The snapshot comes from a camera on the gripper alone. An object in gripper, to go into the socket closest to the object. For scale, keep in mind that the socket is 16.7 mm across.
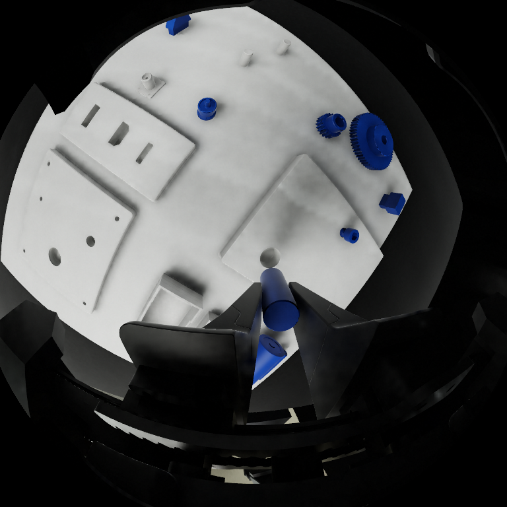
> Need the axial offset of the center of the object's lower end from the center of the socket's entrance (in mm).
25 mm
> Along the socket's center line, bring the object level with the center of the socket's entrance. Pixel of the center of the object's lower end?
[261, 265]
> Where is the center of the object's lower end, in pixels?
[271, 279]
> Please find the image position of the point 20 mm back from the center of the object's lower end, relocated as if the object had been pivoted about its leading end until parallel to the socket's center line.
[283, 294]
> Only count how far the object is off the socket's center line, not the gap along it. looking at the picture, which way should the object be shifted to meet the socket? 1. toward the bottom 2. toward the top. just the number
2
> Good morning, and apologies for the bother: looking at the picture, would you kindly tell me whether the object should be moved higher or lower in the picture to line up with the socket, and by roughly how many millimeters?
Higher, by 5 mm
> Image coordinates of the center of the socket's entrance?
[270, 258]
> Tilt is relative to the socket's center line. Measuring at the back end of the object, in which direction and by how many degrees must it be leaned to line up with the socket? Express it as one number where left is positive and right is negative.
-15°
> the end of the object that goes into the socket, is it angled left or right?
right
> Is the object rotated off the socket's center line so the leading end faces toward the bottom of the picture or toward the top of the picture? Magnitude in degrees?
Down, 7 deg
